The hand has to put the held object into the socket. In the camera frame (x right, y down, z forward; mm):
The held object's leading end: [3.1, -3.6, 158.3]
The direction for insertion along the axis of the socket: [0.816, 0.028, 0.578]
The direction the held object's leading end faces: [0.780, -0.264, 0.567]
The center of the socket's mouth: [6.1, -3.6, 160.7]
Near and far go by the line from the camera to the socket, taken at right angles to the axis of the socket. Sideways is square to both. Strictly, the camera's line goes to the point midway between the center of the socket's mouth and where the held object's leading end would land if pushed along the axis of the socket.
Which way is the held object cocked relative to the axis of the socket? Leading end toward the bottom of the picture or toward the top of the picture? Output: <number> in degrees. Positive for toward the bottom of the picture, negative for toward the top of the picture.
-16.9
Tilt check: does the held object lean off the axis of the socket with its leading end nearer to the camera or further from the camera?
Further
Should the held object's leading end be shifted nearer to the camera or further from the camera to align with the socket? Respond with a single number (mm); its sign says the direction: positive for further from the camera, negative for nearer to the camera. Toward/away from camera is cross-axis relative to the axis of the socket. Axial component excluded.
0
